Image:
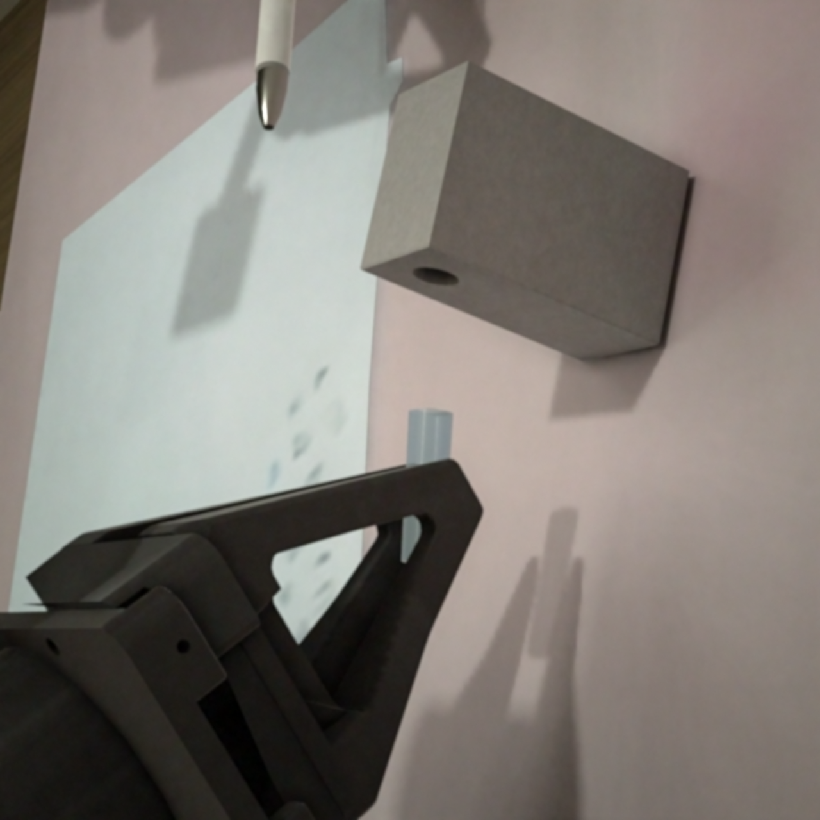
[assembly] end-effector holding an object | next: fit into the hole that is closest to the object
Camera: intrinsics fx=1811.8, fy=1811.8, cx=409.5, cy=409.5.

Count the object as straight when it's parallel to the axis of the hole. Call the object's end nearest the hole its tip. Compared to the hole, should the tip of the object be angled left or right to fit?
Right.
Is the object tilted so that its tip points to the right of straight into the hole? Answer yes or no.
no
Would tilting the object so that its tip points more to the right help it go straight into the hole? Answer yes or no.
yes
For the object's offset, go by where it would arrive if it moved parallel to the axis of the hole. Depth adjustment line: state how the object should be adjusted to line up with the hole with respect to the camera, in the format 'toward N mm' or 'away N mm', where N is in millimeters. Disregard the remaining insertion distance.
toward 8.9 mm
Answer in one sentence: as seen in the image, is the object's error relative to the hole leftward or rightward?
Its error is rightward.
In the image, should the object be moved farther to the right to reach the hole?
No
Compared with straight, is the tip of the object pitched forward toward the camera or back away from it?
The tip is pitched forward toward the camera.
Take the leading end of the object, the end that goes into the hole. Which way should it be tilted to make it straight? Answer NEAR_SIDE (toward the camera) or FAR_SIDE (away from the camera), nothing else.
FAR_SIDE
